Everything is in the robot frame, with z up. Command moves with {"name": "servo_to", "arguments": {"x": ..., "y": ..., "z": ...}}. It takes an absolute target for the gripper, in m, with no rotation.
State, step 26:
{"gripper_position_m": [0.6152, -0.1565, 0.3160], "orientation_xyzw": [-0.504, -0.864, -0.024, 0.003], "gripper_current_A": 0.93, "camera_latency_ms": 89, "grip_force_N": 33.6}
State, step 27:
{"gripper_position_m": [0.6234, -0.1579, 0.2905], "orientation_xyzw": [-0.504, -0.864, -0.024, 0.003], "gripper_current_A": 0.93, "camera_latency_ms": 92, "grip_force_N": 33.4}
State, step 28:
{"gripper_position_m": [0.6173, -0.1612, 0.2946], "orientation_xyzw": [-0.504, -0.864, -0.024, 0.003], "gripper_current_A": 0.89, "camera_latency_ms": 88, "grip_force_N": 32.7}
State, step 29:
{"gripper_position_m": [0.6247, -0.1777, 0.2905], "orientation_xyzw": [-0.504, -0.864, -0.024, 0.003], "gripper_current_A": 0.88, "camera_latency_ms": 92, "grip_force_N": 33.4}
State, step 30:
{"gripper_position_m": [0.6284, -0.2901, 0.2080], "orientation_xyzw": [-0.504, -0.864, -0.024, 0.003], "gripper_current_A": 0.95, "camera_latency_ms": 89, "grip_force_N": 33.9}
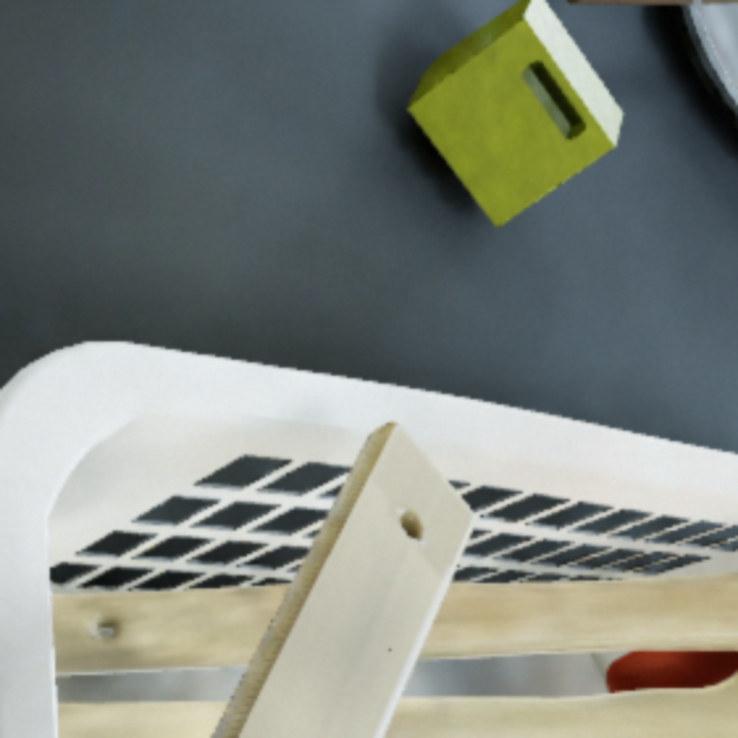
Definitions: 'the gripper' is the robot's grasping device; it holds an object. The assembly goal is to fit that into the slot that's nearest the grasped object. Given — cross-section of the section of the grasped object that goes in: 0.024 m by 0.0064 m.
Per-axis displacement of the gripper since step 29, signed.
[0.0037, -0.1124, -0.0825]
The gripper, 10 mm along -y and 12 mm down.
{"name": "servo_to", "arguments": {"x": 0.6284, "y": -0.3001, "z": 0.1960}}
